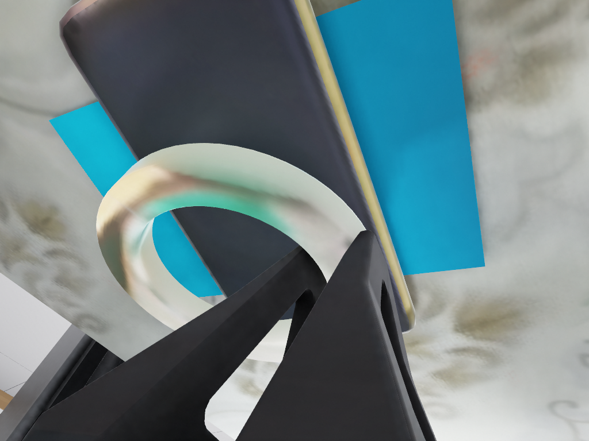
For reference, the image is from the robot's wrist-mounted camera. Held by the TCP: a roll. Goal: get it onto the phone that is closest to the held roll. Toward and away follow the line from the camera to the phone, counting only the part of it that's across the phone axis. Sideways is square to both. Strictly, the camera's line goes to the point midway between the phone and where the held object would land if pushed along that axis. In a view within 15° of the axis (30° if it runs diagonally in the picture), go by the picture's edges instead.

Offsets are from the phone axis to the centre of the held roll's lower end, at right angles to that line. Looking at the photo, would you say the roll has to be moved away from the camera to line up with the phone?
No

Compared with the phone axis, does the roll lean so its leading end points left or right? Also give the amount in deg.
0 degrees

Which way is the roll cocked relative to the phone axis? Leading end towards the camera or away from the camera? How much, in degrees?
Towards, 4 degrees

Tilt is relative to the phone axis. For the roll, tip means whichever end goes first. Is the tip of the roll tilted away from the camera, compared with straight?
No

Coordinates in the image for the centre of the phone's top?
(259, 206)

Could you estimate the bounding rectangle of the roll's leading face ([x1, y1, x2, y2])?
[113, 143, 379, 341]

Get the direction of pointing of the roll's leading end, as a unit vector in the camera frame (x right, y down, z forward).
[0.23, -0.65, 0.72]

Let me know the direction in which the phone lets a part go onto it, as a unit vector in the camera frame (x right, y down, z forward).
[0.20, -0.60, 0.77]

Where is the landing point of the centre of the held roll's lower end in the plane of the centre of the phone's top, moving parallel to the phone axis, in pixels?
(259, 221)

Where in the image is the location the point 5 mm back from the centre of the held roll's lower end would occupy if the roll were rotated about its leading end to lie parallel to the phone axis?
(236, 273)
